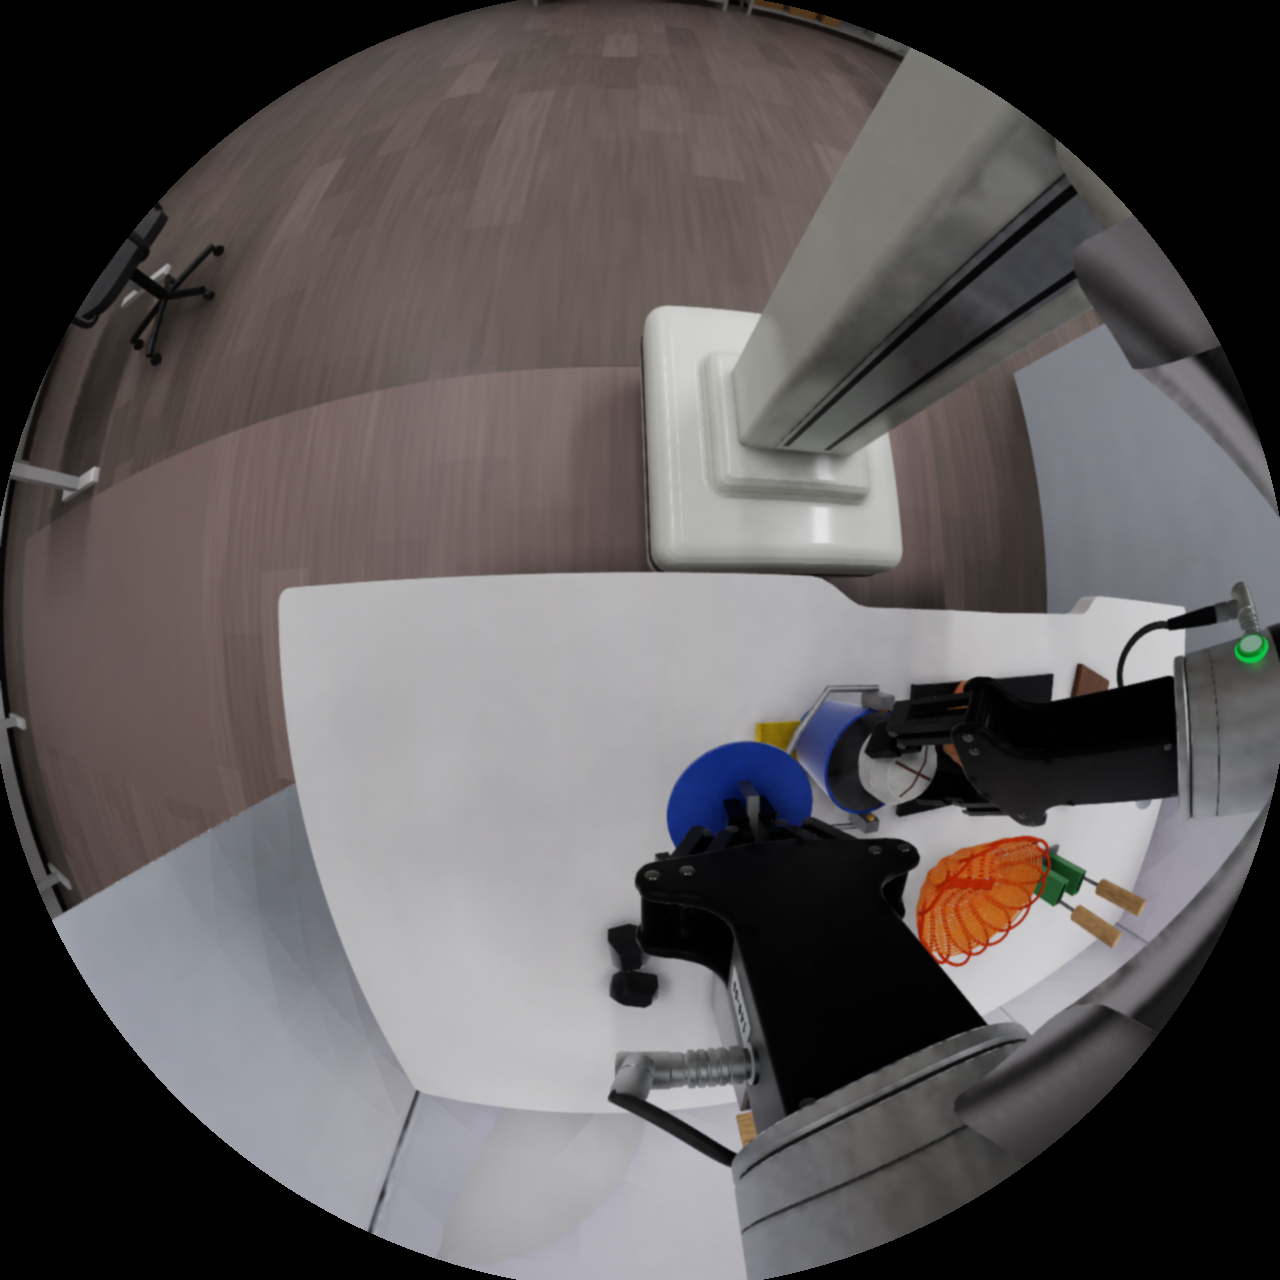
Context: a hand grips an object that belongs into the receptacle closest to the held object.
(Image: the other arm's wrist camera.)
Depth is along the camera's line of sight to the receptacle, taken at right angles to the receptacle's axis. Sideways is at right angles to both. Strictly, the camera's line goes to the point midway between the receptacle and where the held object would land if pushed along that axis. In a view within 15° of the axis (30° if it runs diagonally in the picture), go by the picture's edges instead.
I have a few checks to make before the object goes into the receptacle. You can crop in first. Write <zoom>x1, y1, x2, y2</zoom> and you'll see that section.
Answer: <zoom>800, 650, 1000, 850</zoom>
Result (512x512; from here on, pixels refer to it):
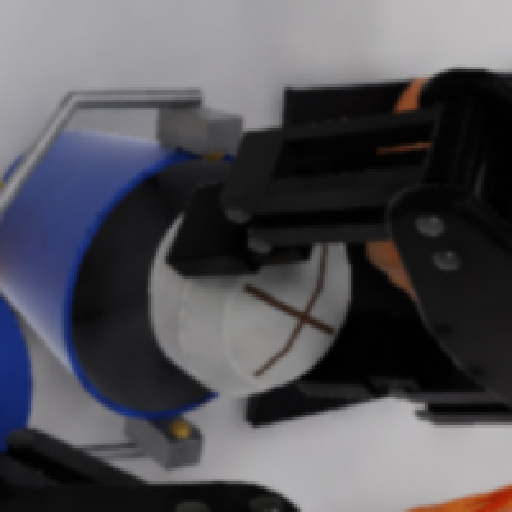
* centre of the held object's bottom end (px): [216, 268]
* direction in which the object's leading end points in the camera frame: [-0.06, -0.07, 1.00]
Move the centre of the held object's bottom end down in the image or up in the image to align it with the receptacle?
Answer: down
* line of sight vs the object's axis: 39°
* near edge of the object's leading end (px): [160, 237]
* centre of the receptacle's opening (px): [185, 289]
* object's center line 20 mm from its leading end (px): [265, 296]
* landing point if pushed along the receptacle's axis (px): [194, 257]
